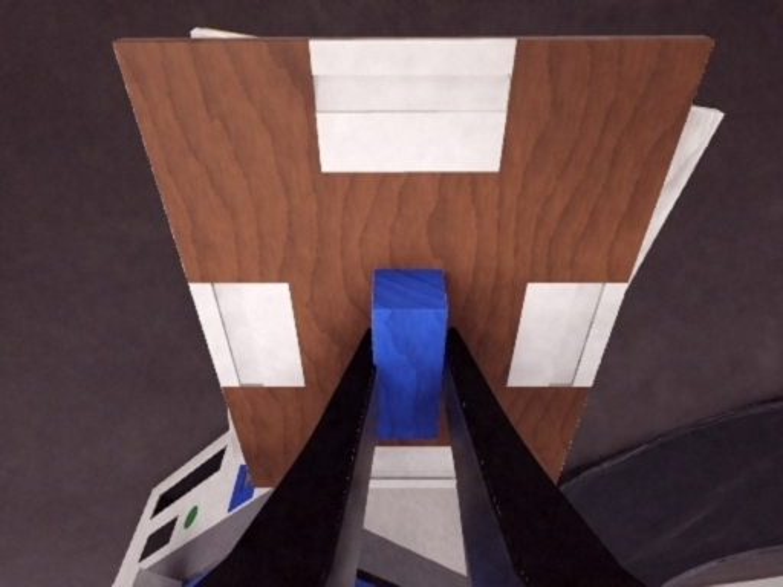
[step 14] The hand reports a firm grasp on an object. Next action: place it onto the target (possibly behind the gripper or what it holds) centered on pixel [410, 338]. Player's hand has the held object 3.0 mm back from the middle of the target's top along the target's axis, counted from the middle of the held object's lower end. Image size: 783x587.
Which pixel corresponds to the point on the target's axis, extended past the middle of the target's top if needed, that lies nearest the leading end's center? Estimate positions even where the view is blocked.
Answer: (410, 345)
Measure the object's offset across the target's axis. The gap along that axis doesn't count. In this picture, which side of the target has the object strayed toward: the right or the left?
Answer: It has strayed toward the left.
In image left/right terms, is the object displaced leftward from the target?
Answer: Yes
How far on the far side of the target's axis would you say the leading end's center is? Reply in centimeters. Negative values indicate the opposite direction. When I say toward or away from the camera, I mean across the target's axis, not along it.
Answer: -0.62
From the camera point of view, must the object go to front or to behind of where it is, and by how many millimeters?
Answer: To behind, 6.2 mm
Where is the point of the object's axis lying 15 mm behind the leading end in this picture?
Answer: (407, 370)
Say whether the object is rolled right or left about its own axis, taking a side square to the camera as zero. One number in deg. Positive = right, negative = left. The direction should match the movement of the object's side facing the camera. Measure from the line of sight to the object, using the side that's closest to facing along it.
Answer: 2
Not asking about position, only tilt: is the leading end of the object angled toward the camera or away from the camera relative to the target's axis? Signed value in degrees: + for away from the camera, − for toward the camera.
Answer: 1
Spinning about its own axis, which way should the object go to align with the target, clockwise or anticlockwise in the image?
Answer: It should go clockwise.
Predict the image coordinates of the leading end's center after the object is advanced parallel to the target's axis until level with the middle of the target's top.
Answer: (406, 321)
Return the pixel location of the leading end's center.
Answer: (406, 329)
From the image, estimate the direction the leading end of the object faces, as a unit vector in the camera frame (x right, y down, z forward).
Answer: [0.00, -0.60, 0.80]
